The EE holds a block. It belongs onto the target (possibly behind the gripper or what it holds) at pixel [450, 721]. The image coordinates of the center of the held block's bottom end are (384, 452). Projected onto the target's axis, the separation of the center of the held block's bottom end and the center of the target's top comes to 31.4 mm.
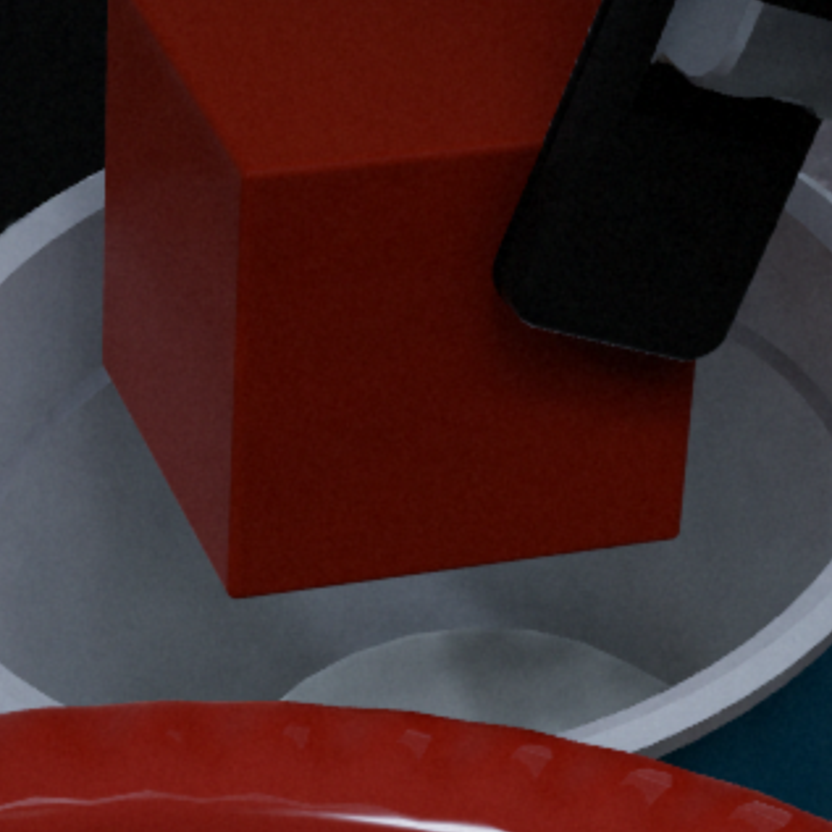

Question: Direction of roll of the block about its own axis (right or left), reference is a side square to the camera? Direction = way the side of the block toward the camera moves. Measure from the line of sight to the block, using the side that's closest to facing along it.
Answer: right
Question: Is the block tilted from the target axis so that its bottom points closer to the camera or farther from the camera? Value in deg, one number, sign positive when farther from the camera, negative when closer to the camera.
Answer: -8.9
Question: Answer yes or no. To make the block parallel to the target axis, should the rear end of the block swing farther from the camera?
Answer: no
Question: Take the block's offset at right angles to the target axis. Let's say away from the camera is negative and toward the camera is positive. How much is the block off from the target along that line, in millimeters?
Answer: -5.0 mm
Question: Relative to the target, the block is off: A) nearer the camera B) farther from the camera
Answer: B
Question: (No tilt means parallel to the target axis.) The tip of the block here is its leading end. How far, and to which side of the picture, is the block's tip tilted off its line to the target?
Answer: 9.7° to the left
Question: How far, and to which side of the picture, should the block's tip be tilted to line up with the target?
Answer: 9.7° to the right
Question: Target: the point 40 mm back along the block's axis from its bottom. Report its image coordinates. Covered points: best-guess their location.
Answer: (405, 72)
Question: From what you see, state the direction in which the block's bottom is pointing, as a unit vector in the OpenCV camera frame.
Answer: [-0.06, 0.83, 0.56]
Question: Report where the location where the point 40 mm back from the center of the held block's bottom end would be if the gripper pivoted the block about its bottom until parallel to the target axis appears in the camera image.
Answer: (335, 113)
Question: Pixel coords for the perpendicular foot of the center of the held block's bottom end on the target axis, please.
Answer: (417, 482)
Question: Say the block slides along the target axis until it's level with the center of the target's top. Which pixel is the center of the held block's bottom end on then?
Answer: (419, 690)
